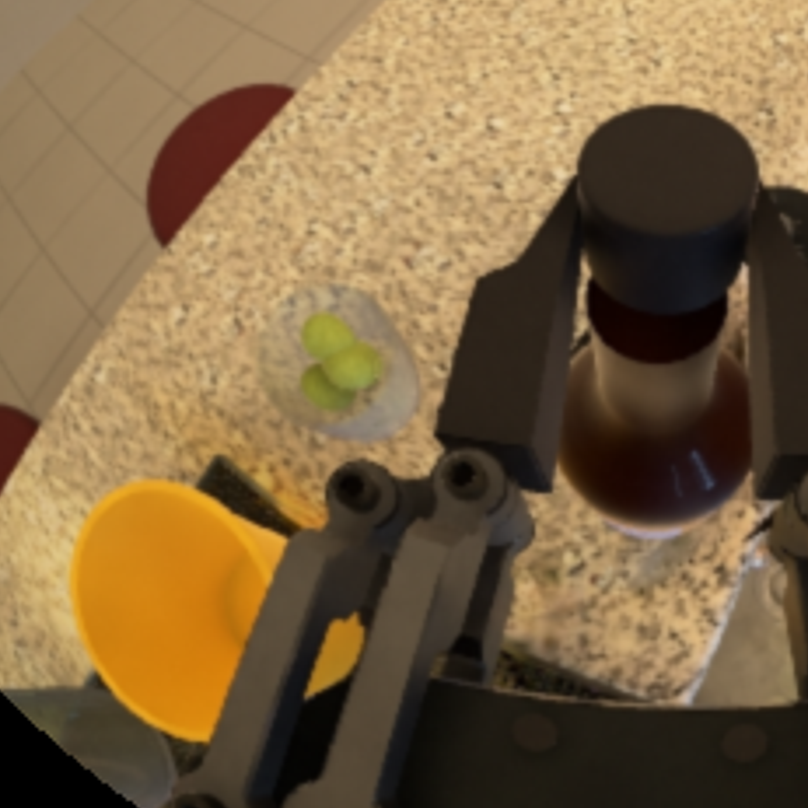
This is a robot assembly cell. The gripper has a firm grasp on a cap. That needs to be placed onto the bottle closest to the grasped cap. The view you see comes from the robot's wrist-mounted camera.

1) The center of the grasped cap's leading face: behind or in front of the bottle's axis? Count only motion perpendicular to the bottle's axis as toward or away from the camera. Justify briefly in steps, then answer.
Bottom at [664, 245], bottle at [657, 295]
Gap along the axis ≈ 5.5 mm
Pushed straight on, it lands at [664, 258]
Its miss has a component of 37.2 px away from the viewer
Scale that way ≈ 4.52 px/mm
Offset = 37.2 / 4.52 = 8.2 mm
Answer: Behind

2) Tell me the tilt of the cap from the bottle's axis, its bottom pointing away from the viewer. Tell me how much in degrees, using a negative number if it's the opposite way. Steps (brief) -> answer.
If it were straight, the cap would be seen about 28° from end-on
It's seen about 36° from end-on
Its upper end leans 36 - 28 = 8° away from the viewer, so its bottom points toward the viewer
Answer: -8

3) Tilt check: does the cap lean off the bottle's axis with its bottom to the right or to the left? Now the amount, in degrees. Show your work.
Bottom at [664, 245]
20 mm back along its center line: [667, 177]
If it were straight, that would be at [667, 191]
The difference has a component of 0.3 px to the right
At about 5.91 px/mm, that's 0.3 / 5.91 = 0.1 mm
Its upper end leans asin(0.1 / 20) = 0° that way
Answer: 0°

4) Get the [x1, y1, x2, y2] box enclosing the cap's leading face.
[584, 187, 744, 313]
